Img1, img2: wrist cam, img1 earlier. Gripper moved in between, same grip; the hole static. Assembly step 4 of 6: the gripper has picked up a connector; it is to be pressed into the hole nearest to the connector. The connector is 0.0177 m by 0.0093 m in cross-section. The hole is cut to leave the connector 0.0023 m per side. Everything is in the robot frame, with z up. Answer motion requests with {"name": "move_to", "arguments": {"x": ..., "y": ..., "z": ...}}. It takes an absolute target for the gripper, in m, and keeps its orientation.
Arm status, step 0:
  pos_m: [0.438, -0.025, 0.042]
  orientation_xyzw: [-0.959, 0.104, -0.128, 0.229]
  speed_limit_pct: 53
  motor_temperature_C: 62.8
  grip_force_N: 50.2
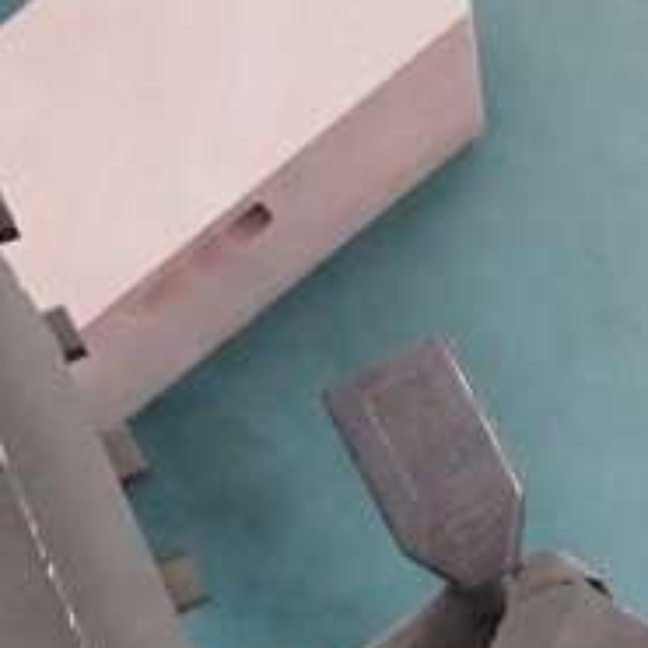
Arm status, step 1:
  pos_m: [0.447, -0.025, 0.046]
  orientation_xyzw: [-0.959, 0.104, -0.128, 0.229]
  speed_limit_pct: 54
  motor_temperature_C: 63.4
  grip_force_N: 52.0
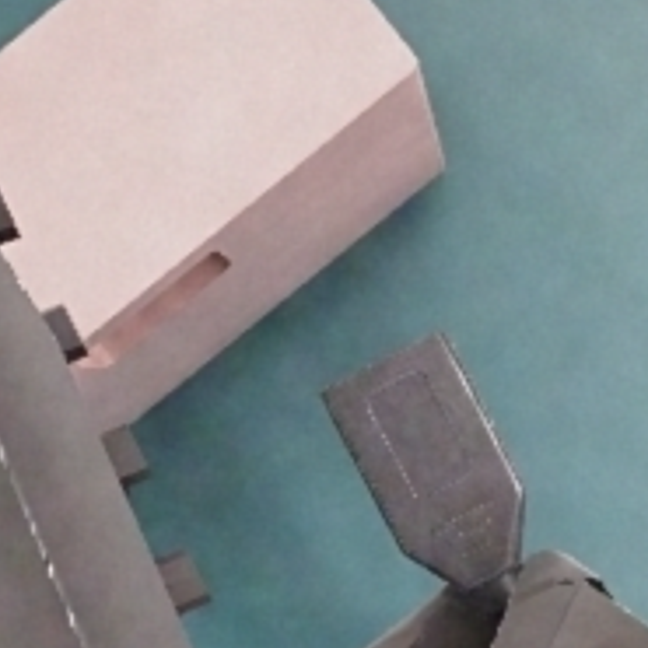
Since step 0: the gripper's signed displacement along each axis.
[0.009, 0.000, 0.004]
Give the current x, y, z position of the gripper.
[0.447, -0.025, 0.046]
